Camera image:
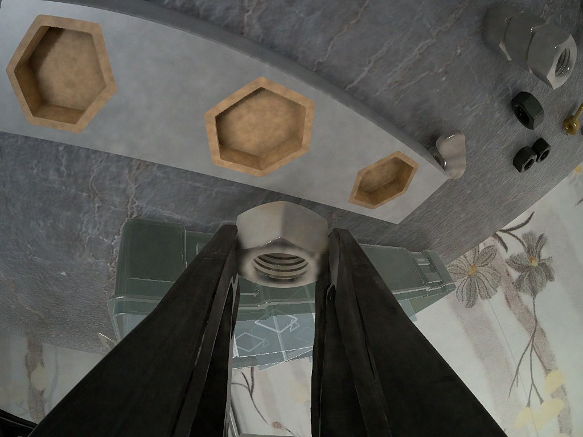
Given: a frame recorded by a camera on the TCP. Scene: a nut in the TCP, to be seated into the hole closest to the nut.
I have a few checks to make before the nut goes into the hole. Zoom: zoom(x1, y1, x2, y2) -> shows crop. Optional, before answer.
zoom(110, 30, 410, 330)
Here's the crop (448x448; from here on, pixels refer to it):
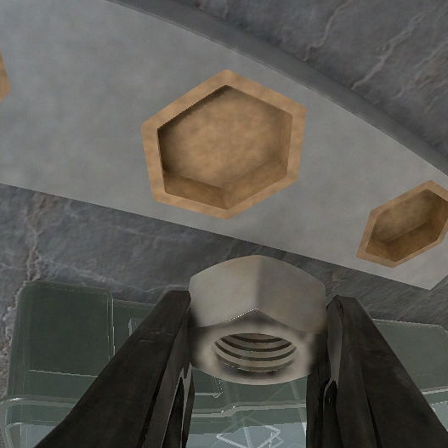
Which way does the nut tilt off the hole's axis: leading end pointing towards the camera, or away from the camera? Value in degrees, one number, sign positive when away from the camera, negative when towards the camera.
4
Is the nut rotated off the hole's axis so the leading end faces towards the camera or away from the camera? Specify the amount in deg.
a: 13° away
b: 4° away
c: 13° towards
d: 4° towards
b
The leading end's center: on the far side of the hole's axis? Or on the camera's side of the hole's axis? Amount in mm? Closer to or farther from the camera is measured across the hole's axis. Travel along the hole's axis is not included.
Far side, 17.9 mm
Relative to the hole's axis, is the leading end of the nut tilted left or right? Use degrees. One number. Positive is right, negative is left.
16
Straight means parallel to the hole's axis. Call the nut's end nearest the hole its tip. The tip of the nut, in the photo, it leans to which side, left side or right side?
right
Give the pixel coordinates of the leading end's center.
[256, 297]
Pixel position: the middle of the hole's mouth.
[226, 153]
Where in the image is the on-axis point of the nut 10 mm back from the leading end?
[254, 344]
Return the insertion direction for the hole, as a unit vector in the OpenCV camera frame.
[-0.25, -0.77, 0.58]
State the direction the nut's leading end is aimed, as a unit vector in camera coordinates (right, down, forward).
[0.02, -0.79, 0.62]
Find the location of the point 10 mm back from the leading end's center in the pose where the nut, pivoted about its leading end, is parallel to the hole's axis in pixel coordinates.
[270, 343]
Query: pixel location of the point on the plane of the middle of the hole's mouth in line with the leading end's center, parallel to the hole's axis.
[234, 220]
